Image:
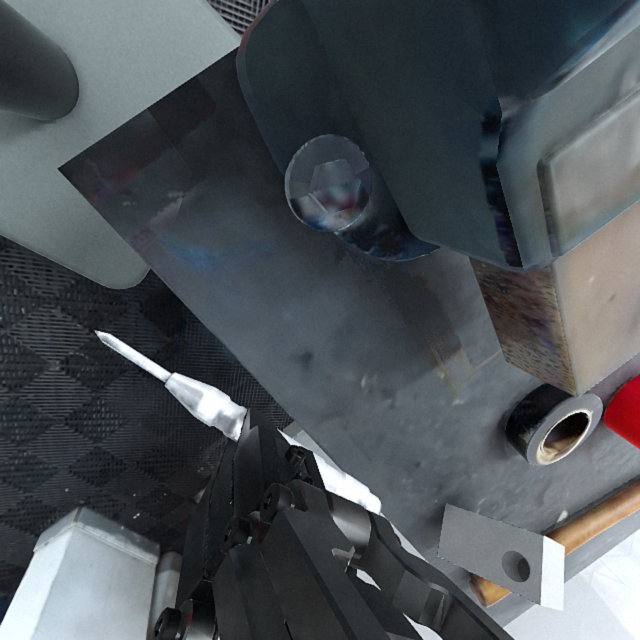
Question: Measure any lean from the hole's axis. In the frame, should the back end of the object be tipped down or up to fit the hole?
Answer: down
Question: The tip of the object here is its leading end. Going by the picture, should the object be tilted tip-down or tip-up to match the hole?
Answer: tip-up
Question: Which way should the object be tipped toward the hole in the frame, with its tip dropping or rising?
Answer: rising
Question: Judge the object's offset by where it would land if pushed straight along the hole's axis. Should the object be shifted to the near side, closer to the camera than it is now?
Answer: Yes
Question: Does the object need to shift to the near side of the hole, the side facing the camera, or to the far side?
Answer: near
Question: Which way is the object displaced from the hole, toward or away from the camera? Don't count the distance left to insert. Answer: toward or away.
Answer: away
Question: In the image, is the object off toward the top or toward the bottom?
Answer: Top
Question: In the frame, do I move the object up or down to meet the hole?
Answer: down
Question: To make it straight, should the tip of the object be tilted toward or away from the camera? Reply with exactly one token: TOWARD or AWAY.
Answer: AWAY
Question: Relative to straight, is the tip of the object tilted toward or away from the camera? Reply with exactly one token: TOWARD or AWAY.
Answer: TOWARD
